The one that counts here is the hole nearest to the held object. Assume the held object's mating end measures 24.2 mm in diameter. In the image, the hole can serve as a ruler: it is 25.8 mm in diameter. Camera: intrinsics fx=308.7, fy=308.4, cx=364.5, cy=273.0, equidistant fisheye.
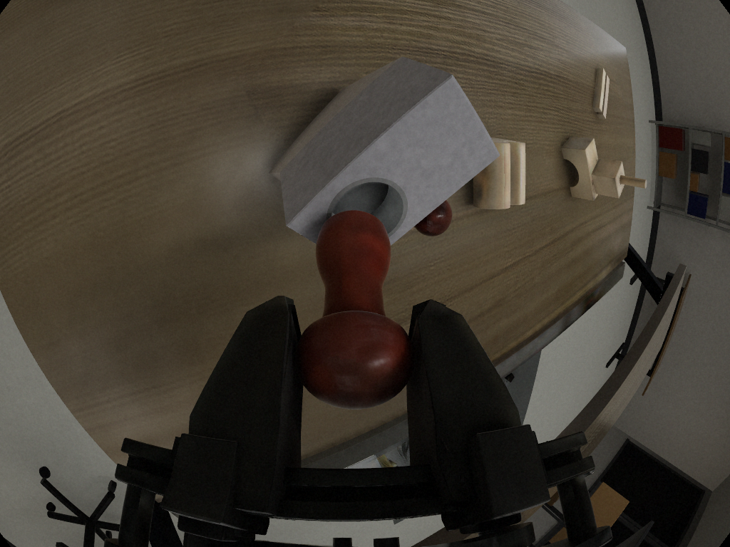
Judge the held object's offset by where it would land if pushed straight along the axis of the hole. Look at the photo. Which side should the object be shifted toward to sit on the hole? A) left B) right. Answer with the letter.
B
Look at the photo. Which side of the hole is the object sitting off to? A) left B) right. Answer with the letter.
A
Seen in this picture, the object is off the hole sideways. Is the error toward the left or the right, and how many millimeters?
Toward the left, 7.9 mm
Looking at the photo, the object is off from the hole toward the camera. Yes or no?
No
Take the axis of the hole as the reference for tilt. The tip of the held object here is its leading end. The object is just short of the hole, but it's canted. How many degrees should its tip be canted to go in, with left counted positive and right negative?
+12.0°
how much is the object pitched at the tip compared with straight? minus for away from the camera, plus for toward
-7.2°
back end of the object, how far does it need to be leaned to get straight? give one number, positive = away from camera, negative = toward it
+7.2°
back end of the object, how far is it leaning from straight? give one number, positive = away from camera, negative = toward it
-7.2°
